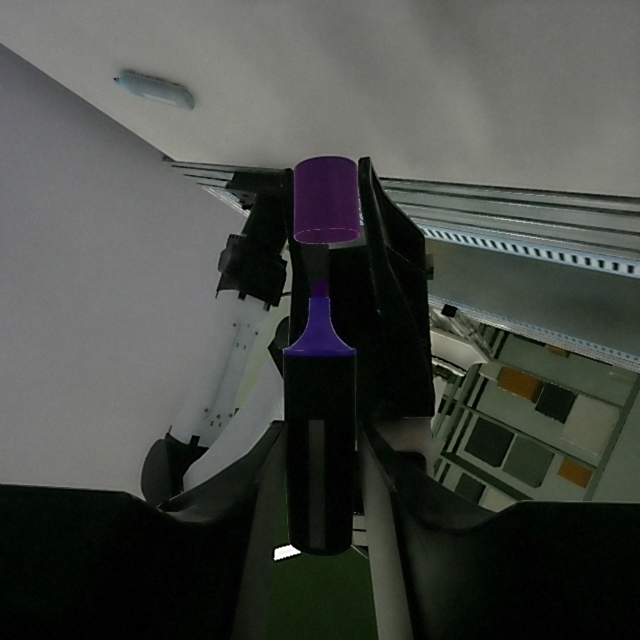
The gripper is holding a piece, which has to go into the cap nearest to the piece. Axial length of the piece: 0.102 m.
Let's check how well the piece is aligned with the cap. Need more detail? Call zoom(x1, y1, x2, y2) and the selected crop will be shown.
zoom(220, 130, 410, 320)
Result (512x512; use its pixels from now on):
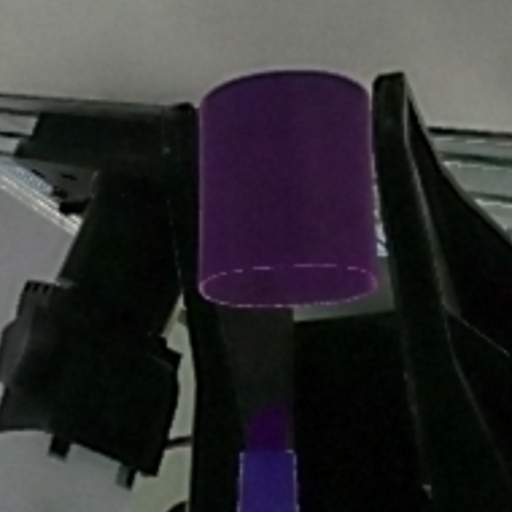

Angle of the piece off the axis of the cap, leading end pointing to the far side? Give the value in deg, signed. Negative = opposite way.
-10
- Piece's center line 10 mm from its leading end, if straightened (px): (269, 474)
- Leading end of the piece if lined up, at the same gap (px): (291, 416)
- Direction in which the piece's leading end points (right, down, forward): [0.00, -1.00, -0.01]
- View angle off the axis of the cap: 68 degrees

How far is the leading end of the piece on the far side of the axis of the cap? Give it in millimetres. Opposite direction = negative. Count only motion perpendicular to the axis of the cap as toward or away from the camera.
-6.9

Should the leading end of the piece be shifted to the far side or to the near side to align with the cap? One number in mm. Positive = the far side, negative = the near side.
6.9
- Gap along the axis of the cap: 19.9 mm
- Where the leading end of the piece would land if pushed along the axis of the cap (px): (266, 269)
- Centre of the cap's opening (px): (288, 287)
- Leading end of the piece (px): (268, 404)
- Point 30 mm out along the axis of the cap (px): (292, 484)
